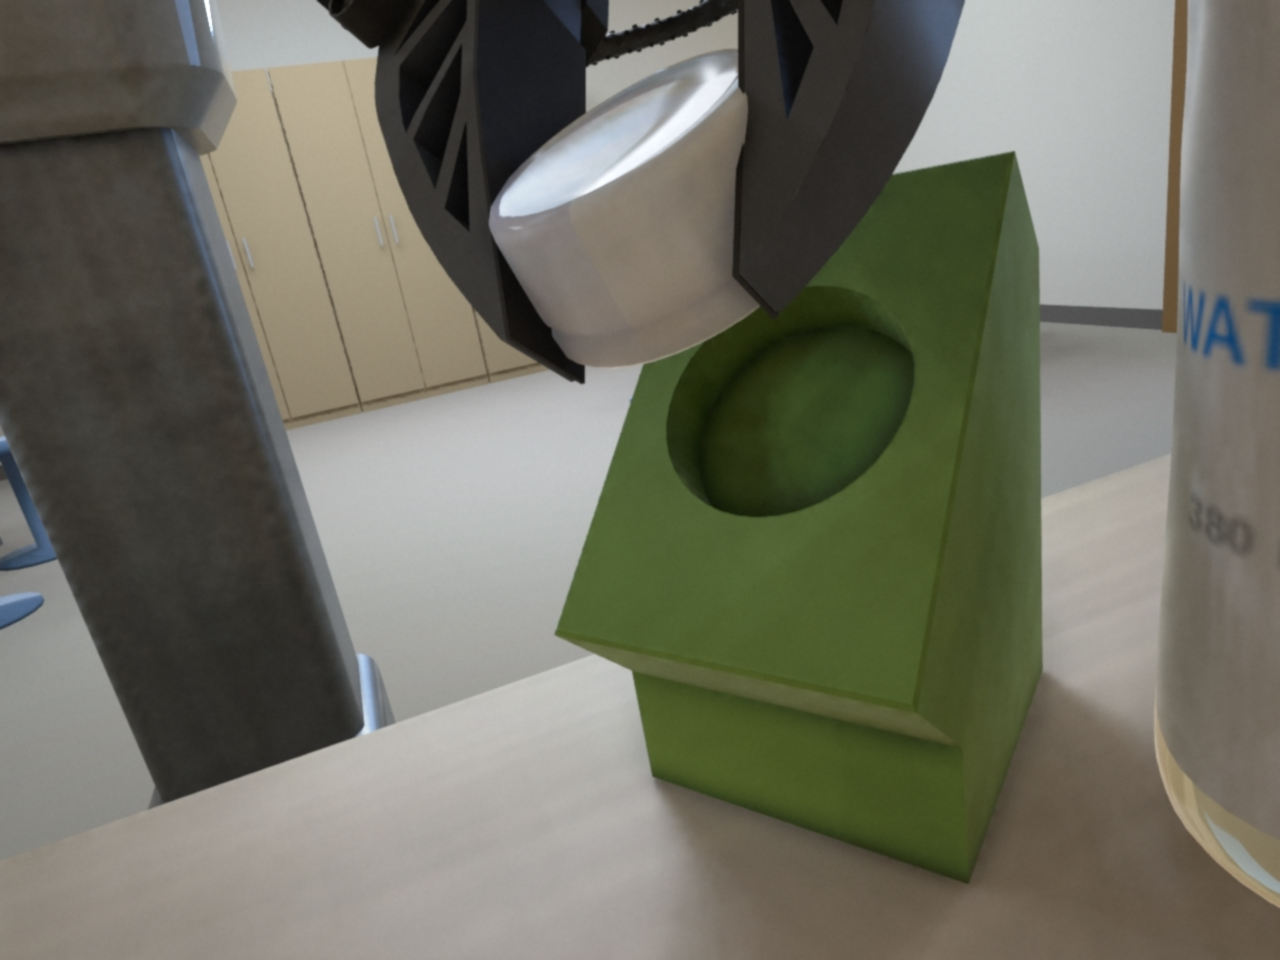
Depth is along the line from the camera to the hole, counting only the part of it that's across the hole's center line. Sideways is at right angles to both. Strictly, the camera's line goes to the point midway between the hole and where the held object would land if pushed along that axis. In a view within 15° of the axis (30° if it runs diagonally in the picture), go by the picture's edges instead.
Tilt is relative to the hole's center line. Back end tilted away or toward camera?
away
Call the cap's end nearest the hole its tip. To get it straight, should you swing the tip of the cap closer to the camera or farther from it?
farther
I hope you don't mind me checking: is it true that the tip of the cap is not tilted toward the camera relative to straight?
No
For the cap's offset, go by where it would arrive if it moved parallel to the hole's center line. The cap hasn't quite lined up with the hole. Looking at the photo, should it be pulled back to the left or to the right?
It should be pulled back to the left.
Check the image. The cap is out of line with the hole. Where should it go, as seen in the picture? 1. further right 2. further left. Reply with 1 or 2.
2
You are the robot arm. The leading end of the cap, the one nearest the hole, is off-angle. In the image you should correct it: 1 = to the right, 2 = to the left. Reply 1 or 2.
1
